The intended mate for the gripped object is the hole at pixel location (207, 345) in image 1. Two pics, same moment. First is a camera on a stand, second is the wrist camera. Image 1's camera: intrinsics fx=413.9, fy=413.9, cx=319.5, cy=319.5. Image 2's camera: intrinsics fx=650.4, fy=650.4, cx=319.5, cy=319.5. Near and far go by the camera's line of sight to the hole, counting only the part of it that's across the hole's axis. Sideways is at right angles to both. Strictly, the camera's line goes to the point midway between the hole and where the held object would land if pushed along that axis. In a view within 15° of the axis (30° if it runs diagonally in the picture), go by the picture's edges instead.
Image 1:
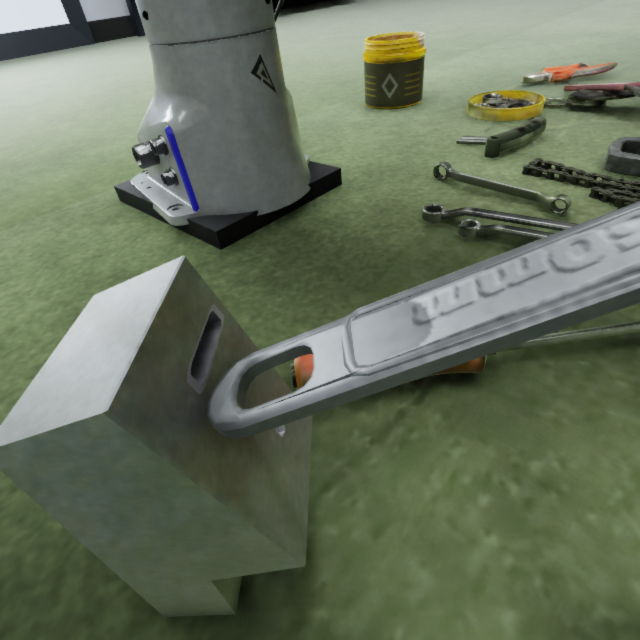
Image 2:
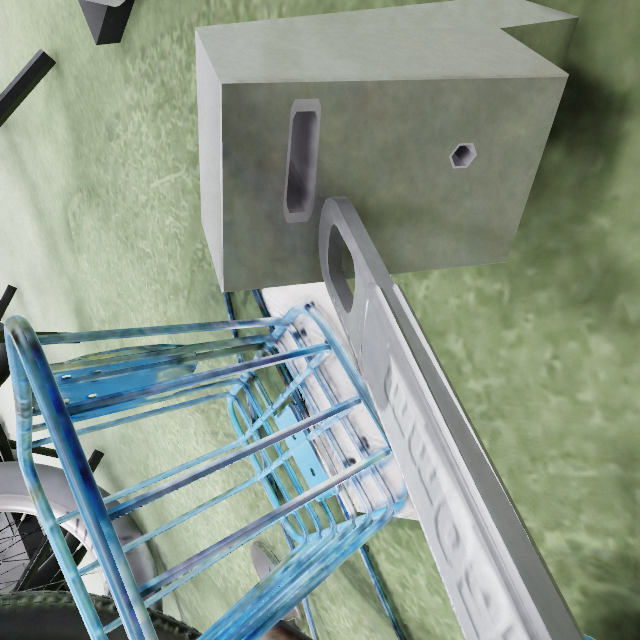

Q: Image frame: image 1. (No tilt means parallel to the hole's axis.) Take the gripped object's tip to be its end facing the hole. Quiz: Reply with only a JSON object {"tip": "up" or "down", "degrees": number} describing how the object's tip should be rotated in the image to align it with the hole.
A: {"tip": "up", "degrees": 3}
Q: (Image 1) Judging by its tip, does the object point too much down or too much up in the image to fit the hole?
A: down
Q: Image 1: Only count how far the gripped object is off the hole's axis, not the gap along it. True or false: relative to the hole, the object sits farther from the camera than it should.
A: False
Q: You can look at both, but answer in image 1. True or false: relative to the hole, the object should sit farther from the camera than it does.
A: True
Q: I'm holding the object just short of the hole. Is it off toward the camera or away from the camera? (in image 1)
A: It's off toward the camera.
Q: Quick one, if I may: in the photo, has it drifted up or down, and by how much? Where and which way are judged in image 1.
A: Down, 15.8 mm
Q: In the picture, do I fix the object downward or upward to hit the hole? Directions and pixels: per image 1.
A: Fix it upward in the picture.
